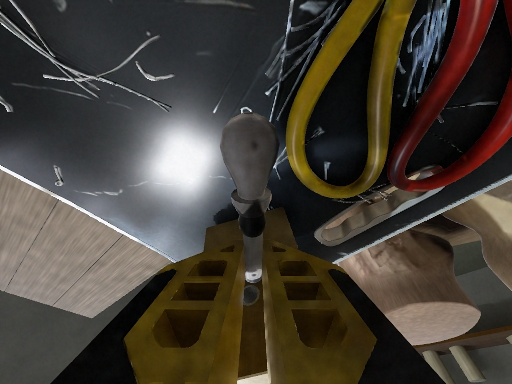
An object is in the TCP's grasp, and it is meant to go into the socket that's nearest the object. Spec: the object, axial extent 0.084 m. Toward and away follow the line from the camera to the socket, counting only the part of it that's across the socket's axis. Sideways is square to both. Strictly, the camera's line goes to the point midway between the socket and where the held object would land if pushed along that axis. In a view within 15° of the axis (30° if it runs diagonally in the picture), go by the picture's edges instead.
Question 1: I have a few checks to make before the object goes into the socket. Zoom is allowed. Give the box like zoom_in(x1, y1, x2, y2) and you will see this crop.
zoom_in(220, 220, 320, 320)
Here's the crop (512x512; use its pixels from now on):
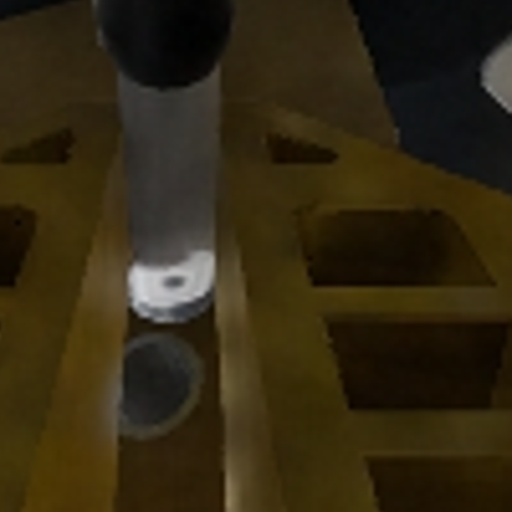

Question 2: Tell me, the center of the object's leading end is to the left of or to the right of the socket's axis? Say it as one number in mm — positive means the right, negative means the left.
6.0

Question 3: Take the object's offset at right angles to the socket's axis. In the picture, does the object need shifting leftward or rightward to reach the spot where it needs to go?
It needs shifting leftward.

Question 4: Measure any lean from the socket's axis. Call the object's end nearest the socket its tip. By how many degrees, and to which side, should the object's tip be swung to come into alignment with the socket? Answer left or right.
13 degrees, right

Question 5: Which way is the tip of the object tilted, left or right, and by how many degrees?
Left, 13 degrees

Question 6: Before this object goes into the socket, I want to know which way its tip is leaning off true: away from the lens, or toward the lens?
Away from the lens
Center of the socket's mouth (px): [149, 383]
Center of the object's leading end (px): [174, 304]
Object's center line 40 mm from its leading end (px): [169, 34]
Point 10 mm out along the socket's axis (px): [123, 337]
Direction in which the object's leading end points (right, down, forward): [0.00, 0.80, 0.60]
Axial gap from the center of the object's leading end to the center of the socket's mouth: 11.6 mm
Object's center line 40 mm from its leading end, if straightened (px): [43, 42]
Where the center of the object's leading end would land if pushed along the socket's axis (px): [201, 359]
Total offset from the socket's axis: 6.1 mm
